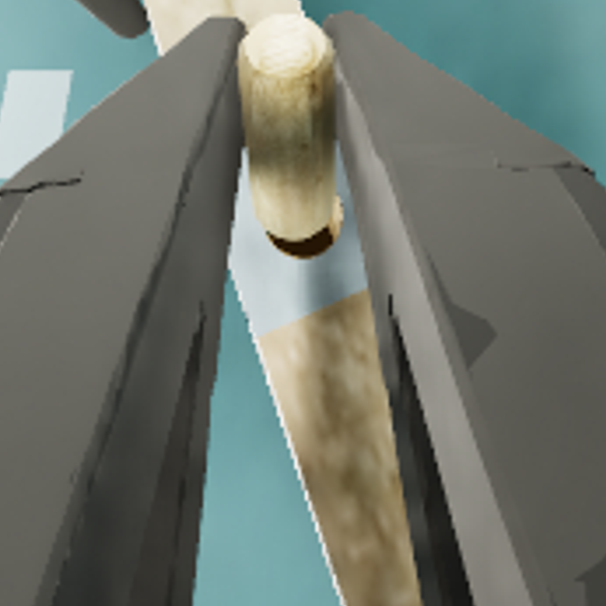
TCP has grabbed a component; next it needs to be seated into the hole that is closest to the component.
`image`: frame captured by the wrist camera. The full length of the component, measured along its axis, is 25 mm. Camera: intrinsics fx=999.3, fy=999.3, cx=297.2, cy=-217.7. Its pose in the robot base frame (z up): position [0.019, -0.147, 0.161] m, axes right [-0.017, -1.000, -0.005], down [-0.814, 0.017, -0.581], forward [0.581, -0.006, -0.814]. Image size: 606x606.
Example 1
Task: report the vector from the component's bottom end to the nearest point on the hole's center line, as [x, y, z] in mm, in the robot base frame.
[0.4, -0.8, 0.0]

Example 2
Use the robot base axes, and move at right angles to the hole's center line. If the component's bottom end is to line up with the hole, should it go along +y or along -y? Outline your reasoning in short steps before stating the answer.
Move right ≈ 0.8 mm, along [-0.02, -1.00, 0.00]
Move toward the bottom of the picture ≈ -0.4 mm, along [-1.00, 0.02, 0.00]
y: 0.8 × -1.0 + -0.4 × 0.02 = -0.8 mm
Final answer: -y

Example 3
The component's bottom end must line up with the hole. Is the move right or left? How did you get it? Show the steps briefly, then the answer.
Leading end at (294, 207), hole at (302, 215)
Gap along the axis ≈ 4.8 mm
Pushed straight in, it lands at (294, 219)
Its miss has a component of 8.1 px left
Scale that way ≈ 9.99 px/mm
Offset = 8.1 / 9.99 = 0.8 mm
Final answer: Right

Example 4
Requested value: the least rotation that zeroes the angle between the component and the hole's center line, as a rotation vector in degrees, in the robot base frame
[1, -17, 0]

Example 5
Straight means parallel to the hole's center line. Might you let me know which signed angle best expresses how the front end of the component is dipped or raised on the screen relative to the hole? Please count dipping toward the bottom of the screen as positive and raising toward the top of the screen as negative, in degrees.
+17°

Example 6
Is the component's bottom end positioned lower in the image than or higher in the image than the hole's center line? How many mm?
0.4 mm lower

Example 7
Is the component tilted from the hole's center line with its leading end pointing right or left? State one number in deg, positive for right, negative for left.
1

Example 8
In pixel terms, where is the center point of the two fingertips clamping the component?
(285, 47)

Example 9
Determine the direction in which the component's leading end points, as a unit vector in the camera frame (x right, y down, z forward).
[0.03, 0.79, 0.61]

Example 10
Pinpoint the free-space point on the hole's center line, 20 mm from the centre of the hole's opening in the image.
(302, 160)

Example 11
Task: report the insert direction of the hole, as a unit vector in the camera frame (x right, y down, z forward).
[0.00, 0.58, 0.81]
